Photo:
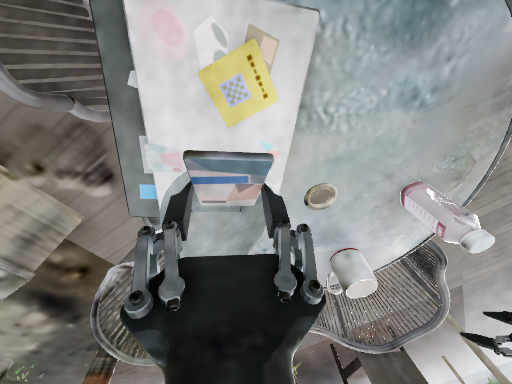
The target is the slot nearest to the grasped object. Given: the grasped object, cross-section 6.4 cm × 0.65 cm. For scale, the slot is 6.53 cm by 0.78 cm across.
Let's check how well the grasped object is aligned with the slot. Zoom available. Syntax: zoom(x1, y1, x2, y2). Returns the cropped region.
zoom(150, 130, 270, 250)
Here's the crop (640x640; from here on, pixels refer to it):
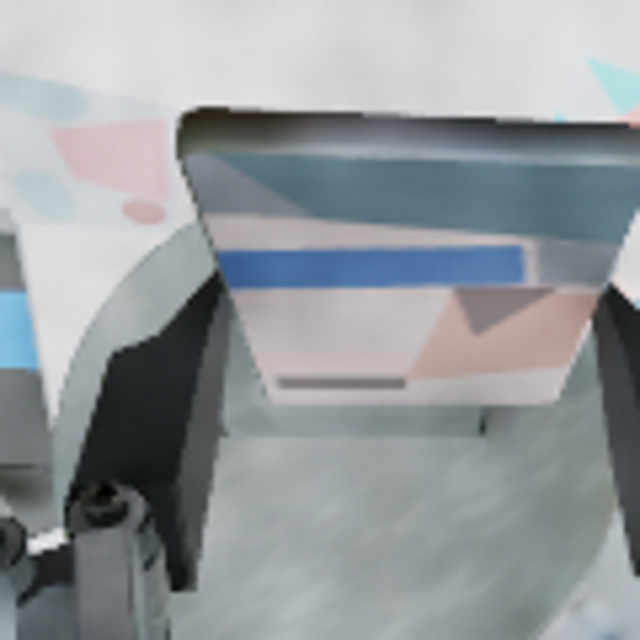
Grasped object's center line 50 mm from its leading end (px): (418, 304)
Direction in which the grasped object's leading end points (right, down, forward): [-0.15, 0.36, 0.92]
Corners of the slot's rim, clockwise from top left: (212, 404), (486, 405), (486, 435), (209, 436)
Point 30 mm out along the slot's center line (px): (343, 377)
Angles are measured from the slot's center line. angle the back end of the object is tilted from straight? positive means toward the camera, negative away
+1.5°
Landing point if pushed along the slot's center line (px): (414, 423)
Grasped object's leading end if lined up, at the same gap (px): (345, 388)
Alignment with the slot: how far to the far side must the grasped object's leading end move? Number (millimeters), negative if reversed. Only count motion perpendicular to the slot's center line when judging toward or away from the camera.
2.4
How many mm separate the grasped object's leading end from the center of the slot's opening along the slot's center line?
Unclear at this size: probably 6 to 34 mm. A closer look would help.
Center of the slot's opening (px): (350, 420)
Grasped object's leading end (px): (413, 391)
